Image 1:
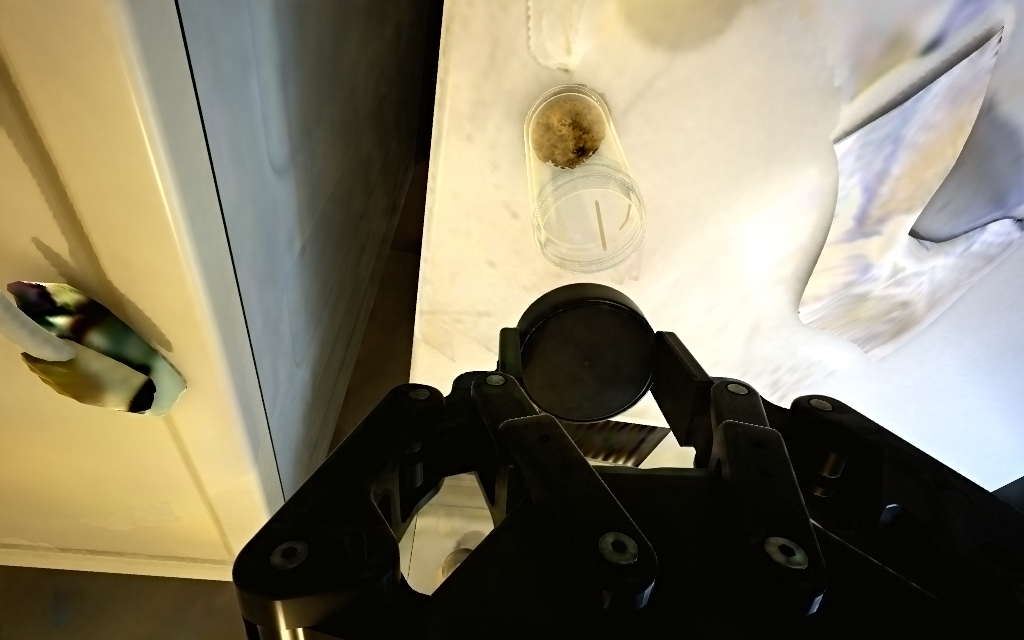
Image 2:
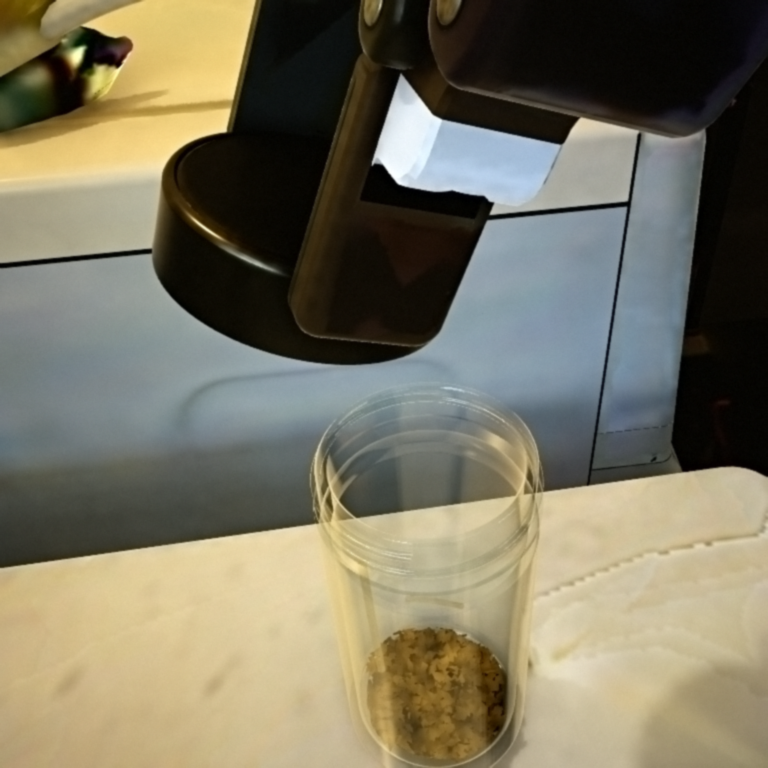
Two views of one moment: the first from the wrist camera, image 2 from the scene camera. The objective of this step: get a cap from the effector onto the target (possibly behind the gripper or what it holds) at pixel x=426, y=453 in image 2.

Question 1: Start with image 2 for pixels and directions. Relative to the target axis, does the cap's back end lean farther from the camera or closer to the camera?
Farther
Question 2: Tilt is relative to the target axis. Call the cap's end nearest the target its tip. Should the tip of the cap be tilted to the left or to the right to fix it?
The tip should be tilted to the right.
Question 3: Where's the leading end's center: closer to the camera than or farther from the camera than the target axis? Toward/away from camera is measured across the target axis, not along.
Farther
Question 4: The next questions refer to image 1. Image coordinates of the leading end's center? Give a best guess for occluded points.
[580, 345]
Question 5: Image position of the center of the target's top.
[590, 234]
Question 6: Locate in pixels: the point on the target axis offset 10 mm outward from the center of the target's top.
[593, 249]
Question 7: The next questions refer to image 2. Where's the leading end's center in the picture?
[303, 274]
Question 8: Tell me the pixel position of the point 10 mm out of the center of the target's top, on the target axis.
[425, 417]
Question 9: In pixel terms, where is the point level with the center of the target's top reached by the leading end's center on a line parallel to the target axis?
[327, 456]
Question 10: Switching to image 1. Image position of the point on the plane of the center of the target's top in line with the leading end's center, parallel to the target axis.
[570, 270]
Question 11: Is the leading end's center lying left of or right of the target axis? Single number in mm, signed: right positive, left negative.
-10.8
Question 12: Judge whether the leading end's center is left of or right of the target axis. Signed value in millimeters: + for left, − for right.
10.8
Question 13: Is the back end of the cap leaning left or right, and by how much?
Right, 4.8°
